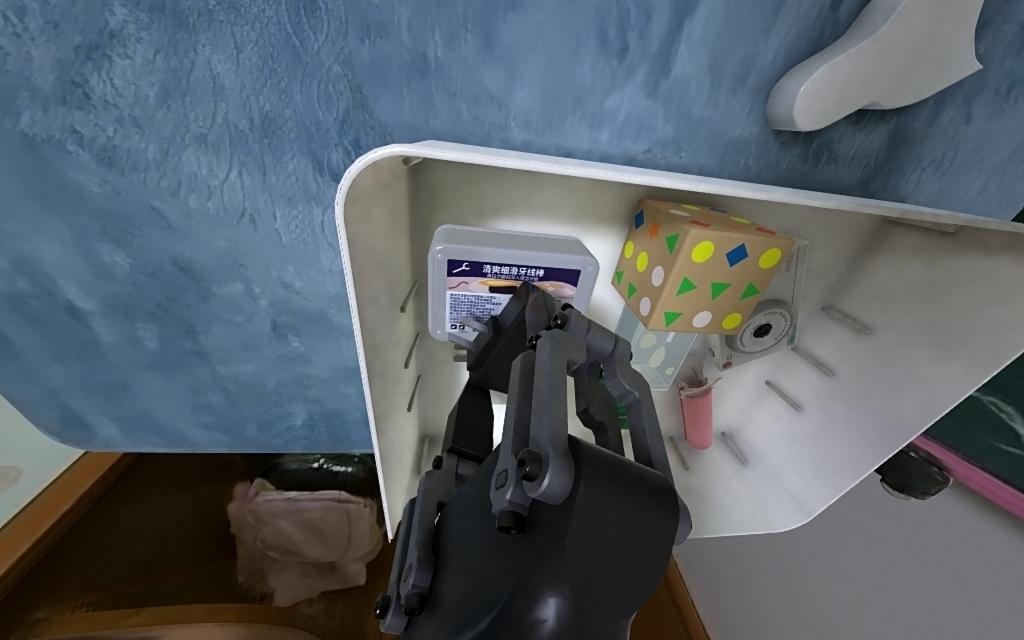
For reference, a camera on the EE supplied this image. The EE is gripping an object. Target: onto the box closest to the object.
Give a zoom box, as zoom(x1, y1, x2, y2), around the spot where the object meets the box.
zoom(380, 160, 660, 440)
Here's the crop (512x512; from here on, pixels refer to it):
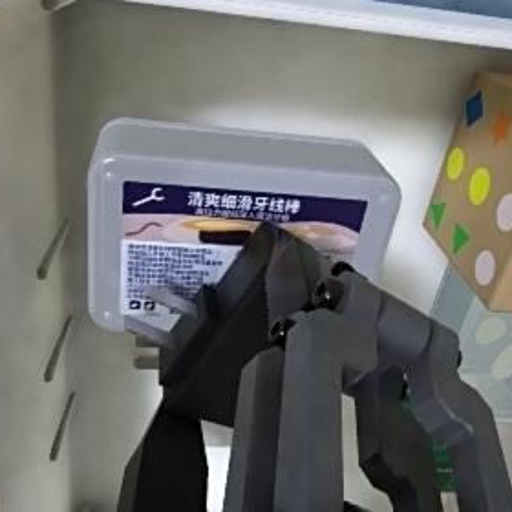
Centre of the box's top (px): [241, 260]
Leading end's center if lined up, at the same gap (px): [242, 264]
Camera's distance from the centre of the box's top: 17.9 cm
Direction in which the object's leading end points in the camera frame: [-0.12, -0.56, 0.82]
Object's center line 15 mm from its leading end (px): [257, 341]
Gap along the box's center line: 2 mm
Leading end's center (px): [251, 311]
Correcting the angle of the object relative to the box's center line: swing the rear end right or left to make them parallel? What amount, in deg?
0°
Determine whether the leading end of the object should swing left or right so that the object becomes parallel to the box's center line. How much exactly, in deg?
0°
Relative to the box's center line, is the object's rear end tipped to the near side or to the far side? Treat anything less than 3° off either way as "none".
none
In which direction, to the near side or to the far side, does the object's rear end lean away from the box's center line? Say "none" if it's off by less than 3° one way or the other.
none
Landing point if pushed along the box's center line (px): [250, 307]
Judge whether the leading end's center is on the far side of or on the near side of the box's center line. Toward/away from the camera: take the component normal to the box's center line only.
Far side
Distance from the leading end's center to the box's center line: 18 mm
